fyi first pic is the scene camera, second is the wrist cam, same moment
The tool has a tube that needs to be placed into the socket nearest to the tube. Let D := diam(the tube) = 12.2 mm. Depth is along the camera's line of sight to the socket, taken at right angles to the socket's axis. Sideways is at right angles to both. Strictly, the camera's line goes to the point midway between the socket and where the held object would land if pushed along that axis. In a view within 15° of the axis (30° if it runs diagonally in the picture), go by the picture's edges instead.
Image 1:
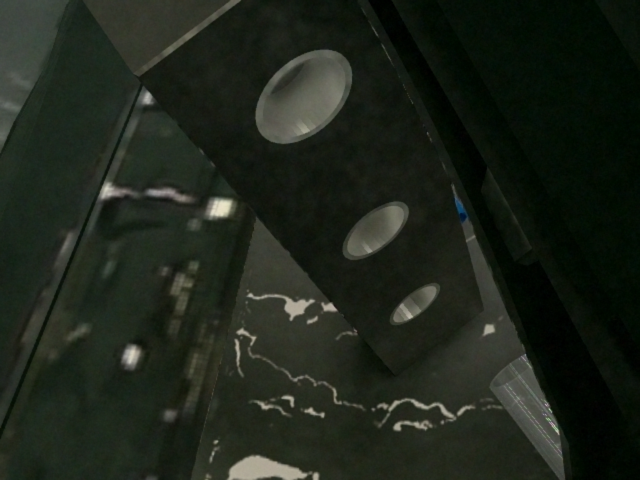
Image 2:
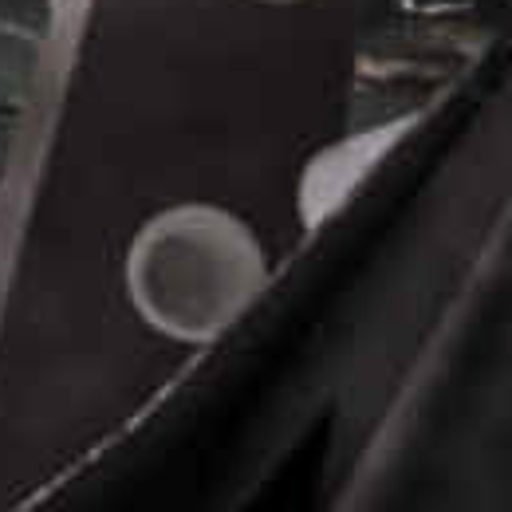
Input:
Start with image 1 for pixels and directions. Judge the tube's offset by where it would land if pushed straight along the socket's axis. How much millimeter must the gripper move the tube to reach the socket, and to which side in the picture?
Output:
3.6 mm to the left

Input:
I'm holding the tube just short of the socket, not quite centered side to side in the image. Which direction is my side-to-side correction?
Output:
Leftward.

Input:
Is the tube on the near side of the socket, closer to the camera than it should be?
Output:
Yes

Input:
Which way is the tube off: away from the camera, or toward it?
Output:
toward

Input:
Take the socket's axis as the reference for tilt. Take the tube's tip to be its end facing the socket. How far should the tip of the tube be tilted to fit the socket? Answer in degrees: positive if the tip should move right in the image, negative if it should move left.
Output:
-2°

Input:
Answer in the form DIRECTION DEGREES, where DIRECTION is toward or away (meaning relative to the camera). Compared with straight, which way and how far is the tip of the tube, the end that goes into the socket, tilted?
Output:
away 3

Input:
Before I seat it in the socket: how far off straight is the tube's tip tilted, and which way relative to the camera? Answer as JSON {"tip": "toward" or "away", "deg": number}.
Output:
{"tip": "away", "deg": 3}

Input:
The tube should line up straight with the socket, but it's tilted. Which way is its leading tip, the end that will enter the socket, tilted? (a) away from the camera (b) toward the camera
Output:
a
